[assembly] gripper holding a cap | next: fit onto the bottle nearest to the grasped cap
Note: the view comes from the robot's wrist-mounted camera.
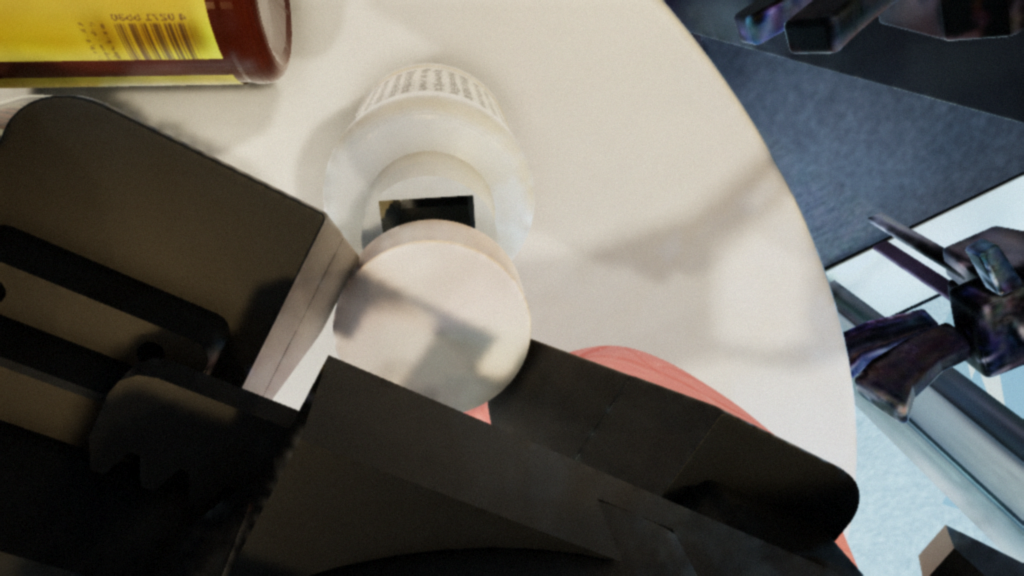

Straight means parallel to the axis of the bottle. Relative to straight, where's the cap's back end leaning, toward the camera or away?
It's leaning toward the camera.
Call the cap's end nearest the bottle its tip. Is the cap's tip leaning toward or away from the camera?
It's leaning away from the camera.
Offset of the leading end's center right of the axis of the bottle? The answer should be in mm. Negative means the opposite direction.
1.2
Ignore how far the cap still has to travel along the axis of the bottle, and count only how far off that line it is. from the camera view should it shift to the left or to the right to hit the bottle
to the left
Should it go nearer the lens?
Yes
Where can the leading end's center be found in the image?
(434, 305)
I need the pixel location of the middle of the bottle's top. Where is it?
(430, 241)
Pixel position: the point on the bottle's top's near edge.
(431, 175)
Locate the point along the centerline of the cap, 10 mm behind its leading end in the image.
(434, 325)
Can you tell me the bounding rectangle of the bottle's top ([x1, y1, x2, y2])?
[361, 175, 497, 301]
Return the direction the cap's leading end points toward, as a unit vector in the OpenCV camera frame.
[-0.10, -0.38, 0.92]
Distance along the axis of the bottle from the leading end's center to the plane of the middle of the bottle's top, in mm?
11.6 mm
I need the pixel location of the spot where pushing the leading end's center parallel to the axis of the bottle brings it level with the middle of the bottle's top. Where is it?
(435, 282)
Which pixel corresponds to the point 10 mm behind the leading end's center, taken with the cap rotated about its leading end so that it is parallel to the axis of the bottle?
(434, 328)
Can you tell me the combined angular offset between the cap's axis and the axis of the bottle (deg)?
4
